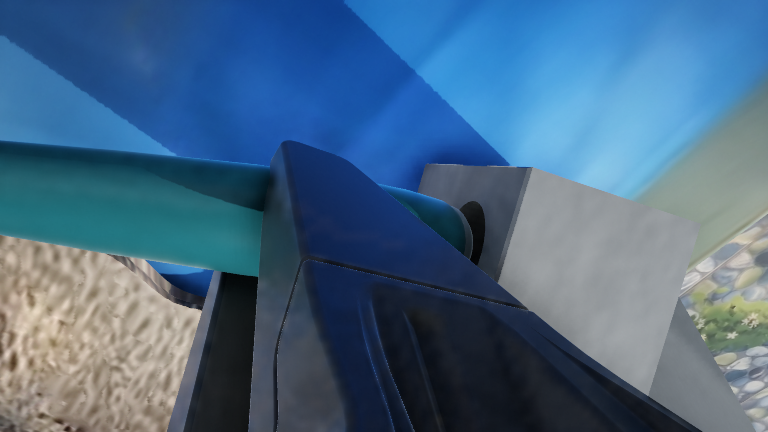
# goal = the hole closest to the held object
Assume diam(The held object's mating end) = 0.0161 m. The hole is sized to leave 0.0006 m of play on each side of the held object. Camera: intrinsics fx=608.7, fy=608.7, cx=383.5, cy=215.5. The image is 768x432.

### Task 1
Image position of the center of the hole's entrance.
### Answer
(460, 249)
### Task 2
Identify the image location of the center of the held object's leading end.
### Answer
(451, 245)
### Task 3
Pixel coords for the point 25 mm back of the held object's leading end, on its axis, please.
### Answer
(329, 229)
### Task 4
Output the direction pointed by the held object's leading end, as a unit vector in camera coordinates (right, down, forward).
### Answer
[0.80, 0.12, 0.59]
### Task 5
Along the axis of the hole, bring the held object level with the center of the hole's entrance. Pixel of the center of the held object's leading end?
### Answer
(460, 248)
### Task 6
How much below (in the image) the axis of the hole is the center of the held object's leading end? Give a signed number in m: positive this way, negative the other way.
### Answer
-0.0001
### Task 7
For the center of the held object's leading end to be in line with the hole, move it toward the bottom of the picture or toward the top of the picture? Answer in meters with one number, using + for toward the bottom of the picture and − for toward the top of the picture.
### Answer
0.0001
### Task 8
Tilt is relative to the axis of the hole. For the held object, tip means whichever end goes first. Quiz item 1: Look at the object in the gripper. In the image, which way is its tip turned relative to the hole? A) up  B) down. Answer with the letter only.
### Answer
A
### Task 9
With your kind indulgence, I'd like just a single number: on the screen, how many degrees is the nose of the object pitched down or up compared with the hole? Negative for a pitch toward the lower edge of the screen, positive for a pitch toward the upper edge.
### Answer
+6°
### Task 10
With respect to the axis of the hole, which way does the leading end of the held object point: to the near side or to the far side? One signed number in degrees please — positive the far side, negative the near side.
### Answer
21
